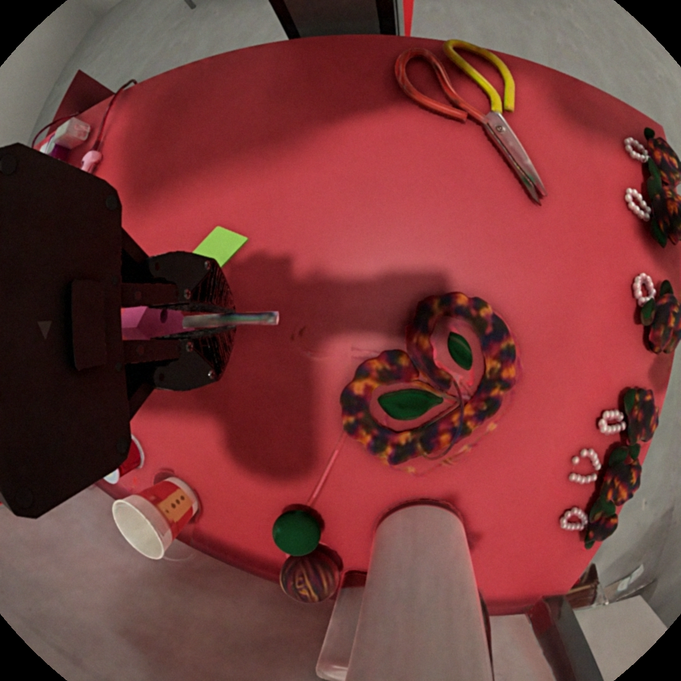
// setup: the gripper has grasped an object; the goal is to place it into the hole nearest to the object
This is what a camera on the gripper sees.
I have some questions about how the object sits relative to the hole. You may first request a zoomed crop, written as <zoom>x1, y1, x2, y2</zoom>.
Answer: <zoom>120, 260, 220, 360</zoom>
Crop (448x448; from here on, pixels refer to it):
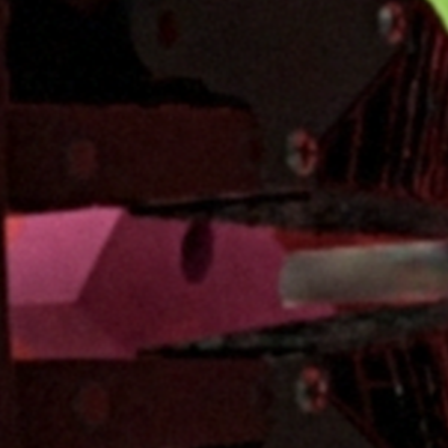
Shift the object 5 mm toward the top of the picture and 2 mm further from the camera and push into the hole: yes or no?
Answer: No. Swing the object's back end 5° nearer to the camera, pivoting on its leading end. Then make that move, and push it straight in.
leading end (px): [289, 279]
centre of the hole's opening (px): [197, 250]
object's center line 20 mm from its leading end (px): [390, 274]
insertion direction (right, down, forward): [-0.98, -0.01, 0.19]
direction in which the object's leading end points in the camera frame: [-0.99, 0.02, 0.10]
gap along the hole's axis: 23 mm
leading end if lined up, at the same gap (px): [294, 245]
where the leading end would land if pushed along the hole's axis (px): [191, 282]
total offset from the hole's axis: 6 mm
